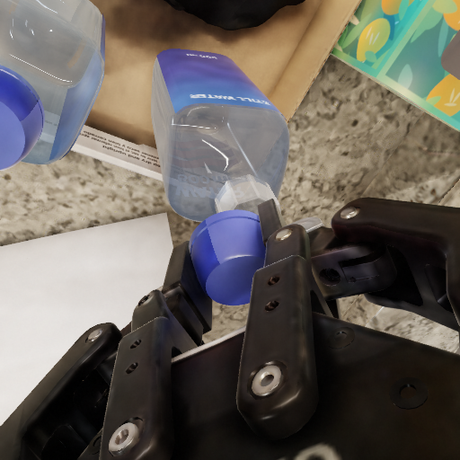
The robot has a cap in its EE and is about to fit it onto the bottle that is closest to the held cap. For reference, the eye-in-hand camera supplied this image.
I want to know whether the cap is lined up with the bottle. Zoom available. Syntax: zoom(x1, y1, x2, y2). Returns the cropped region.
zoom(160, 120, 360, 320)
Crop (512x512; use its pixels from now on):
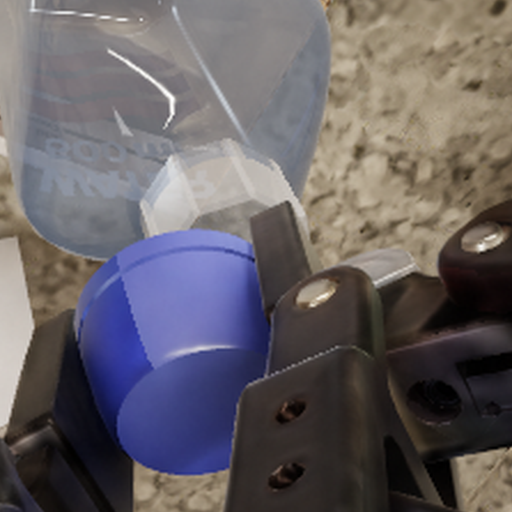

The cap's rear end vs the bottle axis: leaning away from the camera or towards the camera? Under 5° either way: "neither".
neither

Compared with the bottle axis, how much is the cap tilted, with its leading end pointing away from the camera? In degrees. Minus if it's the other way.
-4

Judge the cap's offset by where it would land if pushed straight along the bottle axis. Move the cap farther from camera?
Yes

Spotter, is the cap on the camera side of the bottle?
Yes

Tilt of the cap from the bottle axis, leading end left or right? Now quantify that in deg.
right, 2°

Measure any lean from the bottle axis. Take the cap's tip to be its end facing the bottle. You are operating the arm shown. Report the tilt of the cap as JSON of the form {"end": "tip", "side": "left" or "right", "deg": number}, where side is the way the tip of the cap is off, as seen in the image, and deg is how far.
{"end": "tip", "side": "right", "deg": 2}
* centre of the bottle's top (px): [237, 261]
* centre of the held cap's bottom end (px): [178, 309]
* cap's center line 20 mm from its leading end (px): [205, 407]
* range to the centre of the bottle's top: 16.8 cm
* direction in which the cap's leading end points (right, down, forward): [-0.19, -0.64, 0.74]

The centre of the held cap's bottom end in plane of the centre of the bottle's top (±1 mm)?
no
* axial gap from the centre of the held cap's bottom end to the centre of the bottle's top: 11 mm
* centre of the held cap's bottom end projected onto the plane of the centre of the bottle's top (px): [164, 268]
